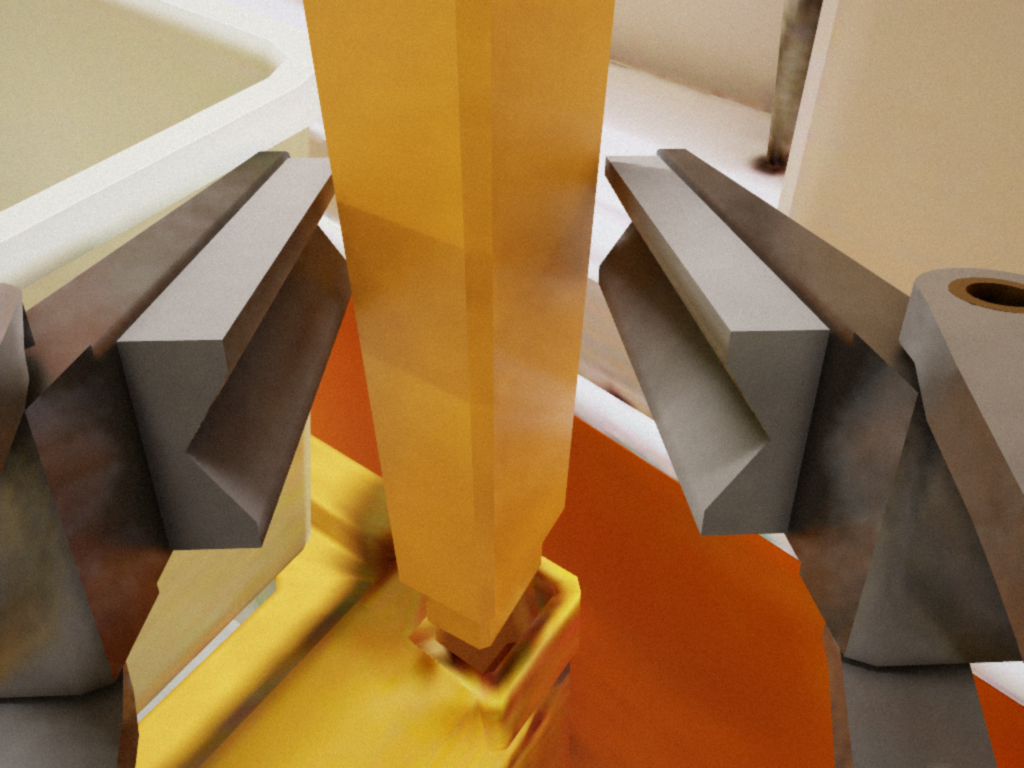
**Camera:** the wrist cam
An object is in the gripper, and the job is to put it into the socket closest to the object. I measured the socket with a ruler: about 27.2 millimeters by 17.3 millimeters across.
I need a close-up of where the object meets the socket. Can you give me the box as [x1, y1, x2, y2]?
[230, 248, 750, 768]
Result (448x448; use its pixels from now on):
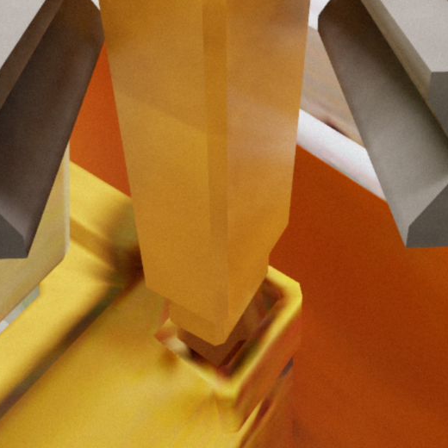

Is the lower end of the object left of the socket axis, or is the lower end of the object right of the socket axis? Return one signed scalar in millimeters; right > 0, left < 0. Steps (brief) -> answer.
Lower end at (219, 292), socket at (228, 312)
Gap along the axis ≈ 9.8 mm
Pushed straight in, it lands at (222, 312)
Its miss has a component of 6.4 px left
Scale that way ≈ 3.78 px/mm
Offset = 6.4 / 3.78 = 1.7 mm
Final answer: -1.7

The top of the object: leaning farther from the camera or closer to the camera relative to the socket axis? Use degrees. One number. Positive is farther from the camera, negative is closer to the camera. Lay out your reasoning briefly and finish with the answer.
If it were straight, the object would be seen about 31° from end-on
It's seen about 31° from end-on
Its top leans 31 - 31 = 0°
Final answer: 0

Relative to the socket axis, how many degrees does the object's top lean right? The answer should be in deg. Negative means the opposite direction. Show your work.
Lower end at (219, 292)
50 mm back along its center line: (216, 163)
If it were straight, that would be at (202, 161)
The difference has a component of 13.9 px right
At about 4.93 px/mm, that's 13.9 / 4.93 = 2.8 mm
Its top leans asin(2.8 / 50) = 3° that way, so its lower end points left
Final answer: 3

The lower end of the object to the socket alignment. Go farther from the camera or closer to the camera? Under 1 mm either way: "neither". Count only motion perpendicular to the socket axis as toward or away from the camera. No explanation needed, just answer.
neither

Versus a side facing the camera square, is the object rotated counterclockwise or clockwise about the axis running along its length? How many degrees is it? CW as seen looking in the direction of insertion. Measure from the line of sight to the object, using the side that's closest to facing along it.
32 degrees clockwise

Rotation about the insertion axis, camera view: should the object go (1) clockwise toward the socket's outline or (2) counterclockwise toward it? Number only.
1

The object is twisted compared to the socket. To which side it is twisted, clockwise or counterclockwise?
Counterclockwise
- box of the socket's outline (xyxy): [170, 260, 284, 371]
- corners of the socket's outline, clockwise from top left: (233, 260), (284, 291), (223, 371), (170, 334)
